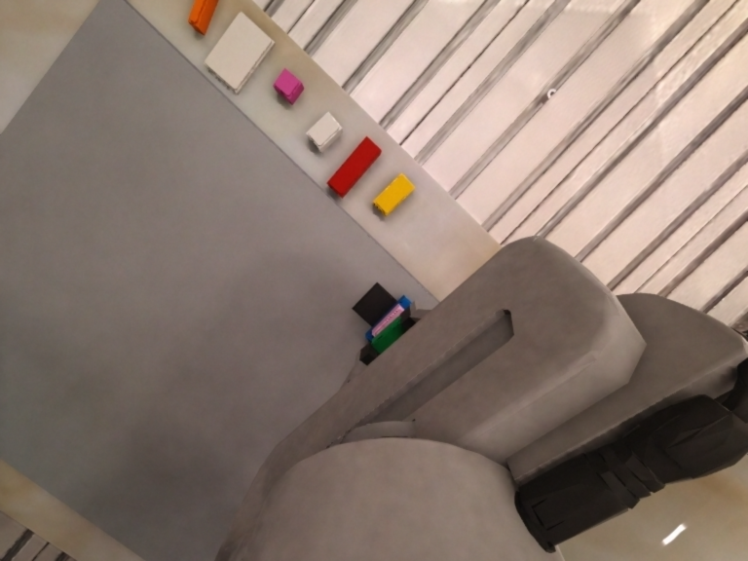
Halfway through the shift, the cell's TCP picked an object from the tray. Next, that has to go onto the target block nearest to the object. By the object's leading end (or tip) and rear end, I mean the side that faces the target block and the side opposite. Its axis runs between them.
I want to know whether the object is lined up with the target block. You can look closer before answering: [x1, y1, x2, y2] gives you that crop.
[350, 280, 450, 380]
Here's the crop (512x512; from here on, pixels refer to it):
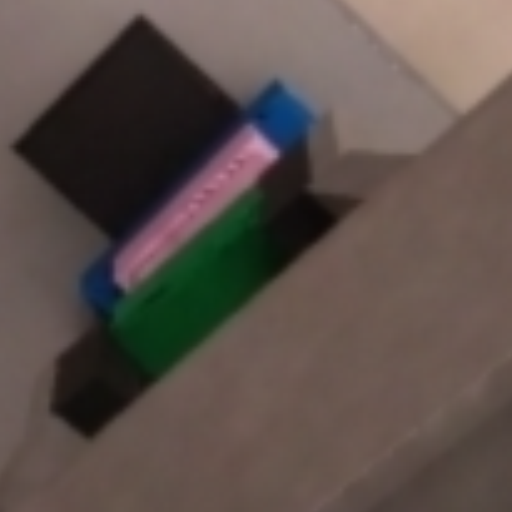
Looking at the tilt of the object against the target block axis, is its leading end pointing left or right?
right
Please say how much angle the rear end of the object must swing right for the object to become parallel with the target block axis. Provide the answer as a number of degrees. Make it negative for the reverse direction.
11.4
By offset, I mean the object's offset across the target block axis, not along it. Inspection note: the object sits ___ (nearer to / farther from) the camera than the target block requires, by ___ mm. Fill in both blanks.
Nearer to, 2.3 mm
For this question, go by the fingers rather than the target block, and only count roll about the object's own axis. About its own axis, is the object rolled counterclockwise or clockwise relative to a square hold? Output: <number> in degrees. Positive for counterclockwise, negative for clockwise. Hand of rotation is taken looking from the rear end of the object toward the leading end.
-1.0
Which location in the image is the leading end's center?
(233, 272)
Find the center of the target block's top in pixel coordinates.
(221, 246)
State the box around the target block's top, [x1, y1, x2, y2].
[122, 148, 320, 342]
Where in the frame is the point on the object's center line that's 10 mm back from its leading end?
(227, 305)
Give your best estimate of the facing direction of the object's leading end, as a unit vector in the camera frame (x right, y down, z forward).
[0.15, -0.27, 0.95]
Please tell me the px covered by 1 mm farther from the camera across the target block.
6.2
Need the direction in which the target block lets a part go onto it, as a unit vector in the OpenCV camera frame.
[-0.02, -0.14, 0.99]
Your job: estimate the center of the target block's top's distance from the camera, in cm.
22.9 cm
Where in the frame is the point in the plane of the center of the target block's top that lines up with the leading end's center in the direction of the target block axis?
(221, 231)
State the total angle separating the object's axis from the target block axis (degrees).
12.3°
